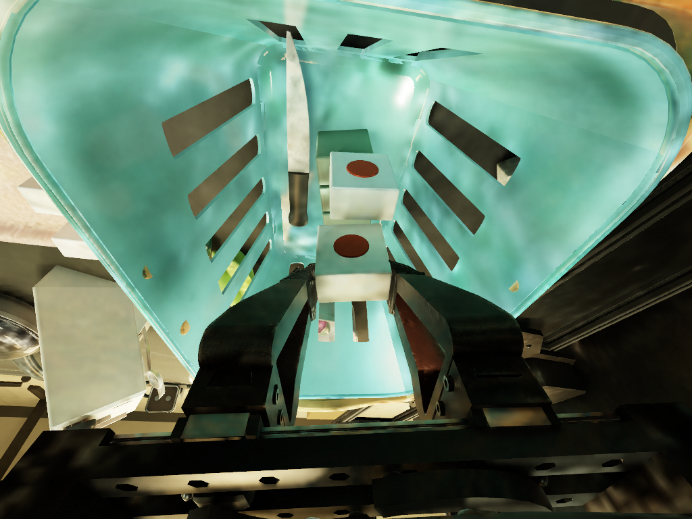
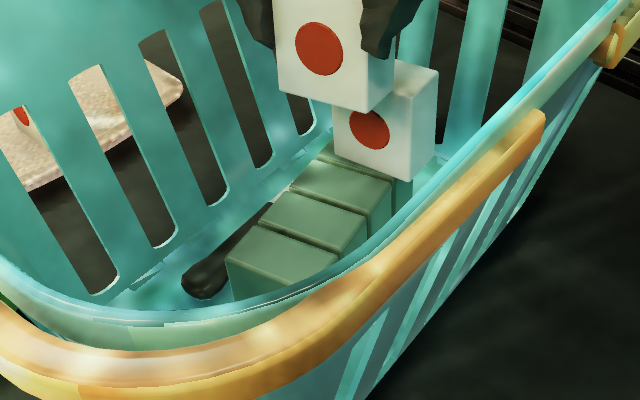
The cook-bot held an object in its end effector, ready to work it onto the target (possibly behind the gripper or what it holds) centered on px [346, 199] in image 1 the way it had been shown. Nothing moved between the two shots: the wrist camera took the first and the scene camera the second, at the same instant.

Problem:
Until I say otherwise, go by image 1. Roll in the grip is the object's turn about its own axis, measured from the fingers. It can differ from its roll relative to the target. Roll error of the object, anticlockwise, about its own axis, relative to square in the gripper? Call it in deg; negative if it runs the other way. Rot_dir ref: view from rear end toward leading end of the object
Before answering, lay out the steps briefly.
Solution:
Across its leading end, its midline runs from (319, 238) to (379, 236)
Square in the fingers, that would run from (319, 238) to (379, 236)
So it's rolled about 0°
Answer: 0
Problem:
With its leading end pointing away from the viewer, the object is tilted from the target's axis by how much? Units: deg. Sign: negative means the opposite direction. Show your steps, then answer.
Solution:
If it were straight, the object would be seen about 43° from end-on
It's seen about 38° from end-on
Its rear end leans 43 - 38 = 5° toward the viewer, so its leading end points away from the viewer
Answer: 5
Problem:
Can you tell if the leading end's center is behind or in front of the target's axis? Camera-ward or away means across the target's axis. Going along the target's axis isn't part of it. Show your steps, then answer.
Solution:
Image 1: leading end at (349, 237), target at (346, 199)
Image 2: leading end at (336, 90), target at (339, 183)
Let g be the gap along the axis, d the offset away from image 1's camera, and s the offset to the right in image 1
s ≈ -0.2 mm
In image 1 it looks 21.6 mm out along the axis: 0.57 g + 0.82 d = 21.6
In image 2 it looks 32.4 mm out along the axis: 0.76 g - 0.57 d - 0.31 s = 32.4
Solving: g = 41.0 mm, d = -2.1 mm
Answer: In front
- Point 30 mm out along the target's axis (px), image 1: (349, 228)
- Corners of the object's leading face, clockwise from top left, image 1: (317, 224), (381, 222), (378, 249), (320, 251)
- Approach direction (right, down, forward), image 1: [-0.05, -0.73, 0.68]
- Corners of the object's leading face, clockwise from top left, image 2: (277, 91), (308, 68), (394, 89), (367, 115)
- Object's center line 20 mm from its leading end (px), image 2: (335, 36)
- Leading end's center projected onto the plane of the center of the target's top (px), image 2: (341, 180)
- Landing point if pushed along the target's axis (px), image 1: (346, 196)
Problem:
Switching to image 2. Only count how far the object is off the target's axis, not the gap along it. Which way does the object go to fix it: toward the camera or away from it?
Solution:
Toward the camera, 1.9 mm.
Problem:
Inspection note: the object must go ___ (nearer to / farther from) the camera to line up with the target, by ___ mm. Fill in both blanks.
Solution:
Nearer to, 1.9 mm
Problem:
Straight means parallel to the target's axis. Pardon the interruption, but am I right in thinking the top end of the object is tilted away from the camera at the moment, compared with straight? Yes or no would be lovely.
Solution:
Yes
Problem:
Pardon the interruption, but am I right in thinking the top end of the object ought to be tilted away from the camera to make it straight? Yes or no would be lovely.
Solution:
No
